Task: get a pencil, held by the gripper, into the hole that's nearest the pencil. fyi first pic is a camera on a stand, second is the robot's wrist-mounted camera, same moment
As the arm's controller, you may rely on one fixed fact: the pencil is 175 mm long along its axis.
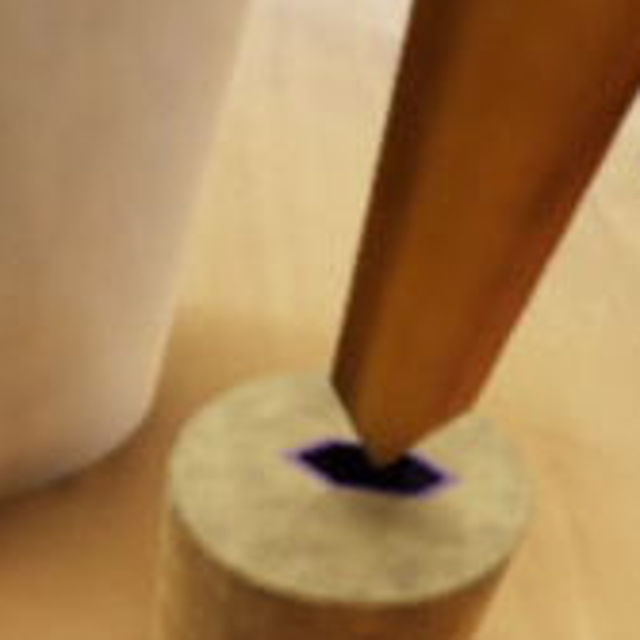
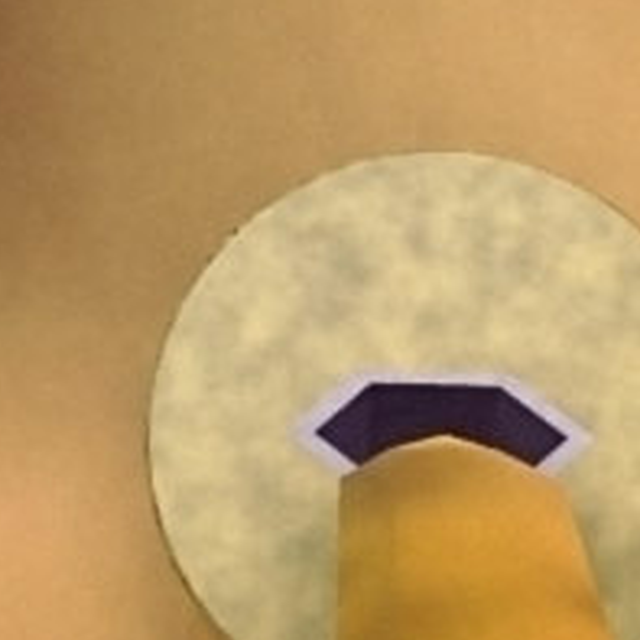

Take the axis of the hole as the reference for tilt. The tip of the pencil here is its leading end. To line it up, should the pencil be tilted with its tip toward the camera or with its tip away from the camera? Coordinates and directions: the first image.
Tilt it 19° with its tip toward the camera.

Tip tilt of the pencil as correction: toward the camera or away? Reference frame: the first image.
As correction, the tip should be tilted 19° toward the camera.

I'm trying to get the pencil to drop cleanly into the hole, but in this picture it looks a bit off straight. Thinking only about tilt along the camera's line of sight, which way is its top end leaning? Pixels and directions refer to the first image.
Toward the camera
